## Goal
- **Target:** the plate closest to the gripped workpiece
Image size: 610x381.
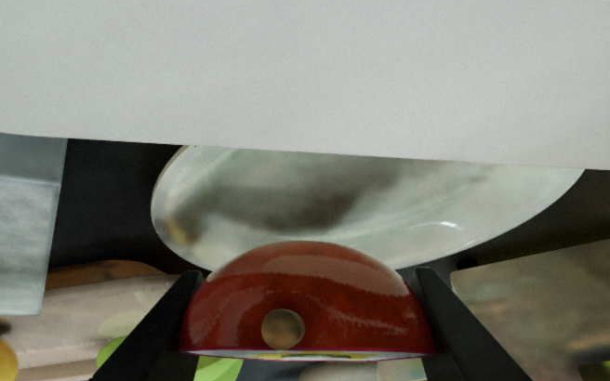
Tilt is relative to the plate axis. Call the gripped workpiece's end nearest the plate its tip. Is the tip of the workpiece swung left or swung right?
It's swung right.
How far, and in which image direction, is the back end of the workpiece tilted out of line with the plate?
7.6° to the left
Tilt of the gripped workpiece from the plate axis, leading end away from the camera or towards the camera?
towards
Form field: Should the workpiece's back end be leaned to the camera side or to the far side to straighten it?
The back end should be leaned 4.9° to the camera side.
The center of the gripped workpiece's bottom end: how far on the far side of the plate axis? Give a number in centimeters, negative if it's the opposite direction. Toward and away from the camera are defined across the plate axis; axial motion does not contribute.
0.31
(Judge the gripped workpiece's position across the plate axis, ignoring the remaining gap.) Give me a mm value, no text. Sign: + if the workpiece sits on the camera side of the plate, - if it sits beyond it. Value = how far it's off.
-3.1
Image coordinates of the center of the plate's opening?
(358, 214)
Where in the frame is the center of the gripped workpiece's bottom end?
(303, 246)
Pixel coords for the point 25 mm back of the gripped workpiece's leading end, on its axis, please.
(306, 351)
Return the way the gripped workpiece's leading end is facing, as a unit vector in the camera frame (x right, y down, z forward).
[0.02, -0.92, 0.40]
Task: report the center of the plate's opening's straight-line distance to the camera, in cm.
11.2 cm
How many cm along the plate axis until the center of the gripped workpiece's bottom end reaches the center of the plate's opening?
0.45 cm
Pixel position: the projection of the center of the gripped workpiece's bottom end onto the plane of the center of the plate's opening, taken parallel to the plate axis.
(301, 230)
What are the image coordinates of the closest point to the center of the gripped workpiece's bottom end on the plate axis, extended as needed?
(362, 231)
